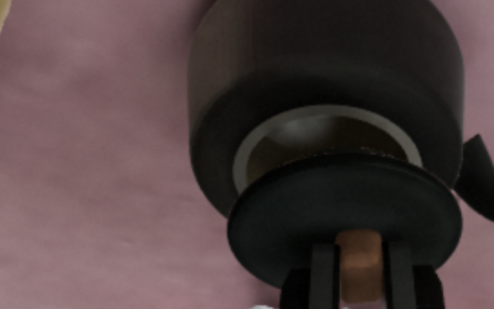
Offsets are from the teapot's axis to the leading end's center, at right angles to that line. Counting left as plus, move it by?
5 mm
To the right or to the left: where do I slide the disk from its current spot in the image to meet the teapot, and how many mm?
To the left, 5 mm
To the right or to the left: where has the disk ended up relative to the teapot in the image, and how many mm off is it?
To the right, 5 mm
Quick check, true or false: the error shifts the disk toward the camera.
True
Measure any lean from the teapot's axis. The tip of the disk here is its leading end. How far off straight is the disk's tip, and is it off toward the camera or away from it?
3°, toward the camera
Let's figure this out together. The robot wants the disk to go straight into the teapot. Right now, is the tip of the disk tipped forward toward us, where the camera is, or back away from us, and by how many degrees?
Forward toward us, 3 degrees.
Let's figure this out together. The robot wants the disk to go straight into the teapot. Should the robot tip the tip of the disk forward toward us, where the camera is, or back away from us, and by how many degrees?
Back away from us, 3 degrees.
